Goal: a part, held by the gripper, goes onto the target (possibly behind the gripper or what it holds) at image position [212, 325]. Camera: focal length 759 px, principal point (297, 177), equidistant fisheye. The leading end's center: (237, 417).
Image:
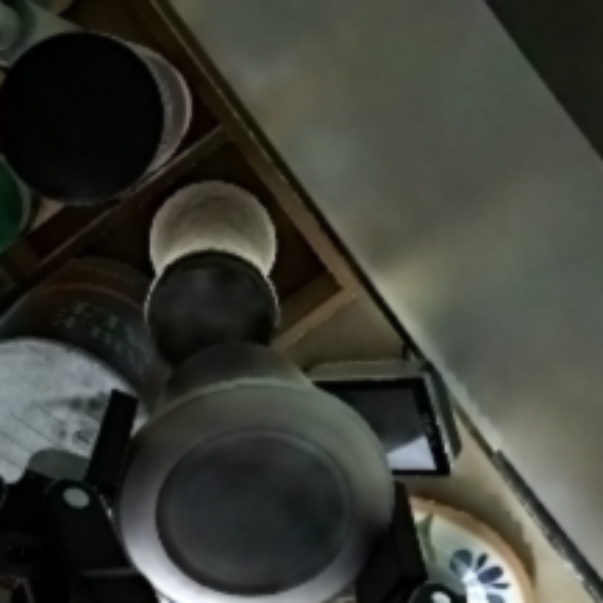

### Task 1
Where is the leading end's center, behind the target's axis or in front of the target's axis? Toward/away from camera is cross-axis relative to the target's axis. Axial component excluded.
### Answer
Behind
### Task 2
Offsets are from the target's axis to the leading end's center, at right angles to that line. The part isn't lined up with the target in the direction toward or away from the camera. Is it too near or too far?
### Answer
Too far
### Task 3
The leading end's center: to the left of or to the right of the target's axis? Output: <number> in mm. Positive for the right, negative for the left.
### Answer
7
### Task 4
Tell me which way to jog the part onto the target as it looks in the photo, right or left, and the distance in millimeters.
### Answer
Left, 7 millimeters
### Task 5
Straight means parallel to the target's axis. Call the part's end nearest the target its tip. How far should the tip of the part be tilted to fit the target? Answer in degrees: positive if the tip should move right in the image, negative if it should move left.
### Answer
+2°
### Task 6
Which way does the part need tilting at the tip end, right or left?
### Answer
Right
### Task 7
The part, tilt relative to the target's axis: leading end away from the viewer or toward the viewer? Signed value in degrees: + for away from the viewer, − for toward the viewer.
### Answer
2
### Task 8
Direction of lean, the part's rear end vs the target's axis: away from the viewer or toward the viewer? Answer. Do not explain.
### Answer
Toward
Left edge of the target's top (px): (146, 327)
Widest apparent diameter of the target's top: 129 px
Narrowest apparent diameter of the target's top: 121 px
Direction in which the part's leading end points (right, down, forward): [-0.14, -0.07, 0.99]
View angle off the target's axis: 17°
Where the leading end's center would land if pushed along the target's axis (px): (233, 377)
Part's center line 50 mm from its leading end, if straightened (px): (244, 500)
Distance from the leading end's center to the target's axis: 20 mm
